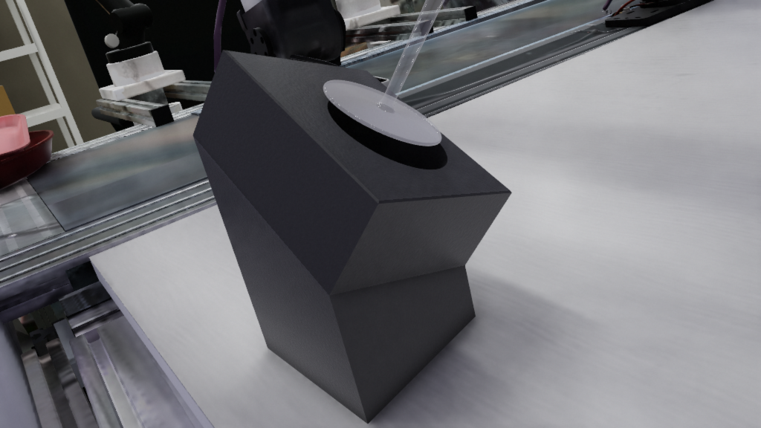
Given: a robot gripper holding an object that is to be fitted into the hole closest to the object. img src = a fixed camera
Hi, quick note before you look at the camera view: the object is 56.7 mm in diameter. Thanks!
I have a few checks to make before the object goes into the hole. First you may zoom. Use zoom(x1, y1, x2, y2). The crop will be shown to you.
zoom(250, 0, 520, 270)
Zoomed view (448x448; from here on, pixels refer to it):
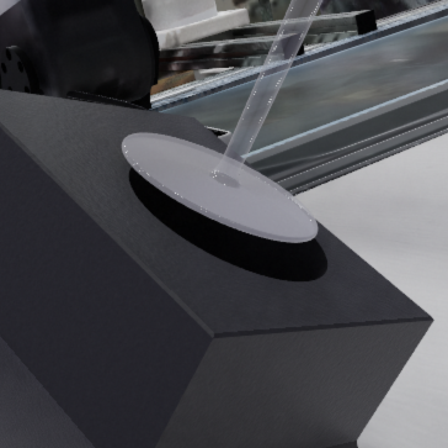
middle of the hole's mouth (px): (230, 217)
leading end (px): (220, 188)
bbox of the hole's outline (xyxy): [129, 159, 327, 281]
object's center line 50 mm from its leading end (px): (303, 9)
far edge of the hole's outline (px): (244, 186)
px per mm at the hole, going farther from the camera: 1.3
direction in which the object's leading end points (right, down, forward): [-0.41, 0.82, 0.40]
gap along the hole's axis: 3.4 mm
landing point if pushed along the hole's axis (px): (214, 199)

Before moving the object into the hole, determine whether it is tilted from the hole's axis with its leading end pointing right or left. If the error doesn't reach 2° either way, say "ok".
ok

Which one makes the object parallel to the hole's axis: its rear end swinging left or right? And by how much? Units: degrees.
right, 1°

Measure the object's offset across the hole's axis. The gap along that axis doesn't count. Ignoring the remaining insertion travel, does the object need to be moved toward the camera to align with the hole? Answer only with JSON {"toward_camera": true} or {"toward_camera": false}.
{"toward_camera": true}

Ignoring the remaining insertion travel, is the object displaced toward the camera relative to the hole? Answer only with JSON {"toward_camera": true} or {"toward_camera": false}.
{"toward_camera": false}

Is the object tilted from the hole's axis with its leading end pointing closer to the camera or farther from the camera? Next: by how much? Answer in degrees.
closer, 3°

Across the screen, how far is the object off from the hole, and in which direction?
5.8 mm to the left
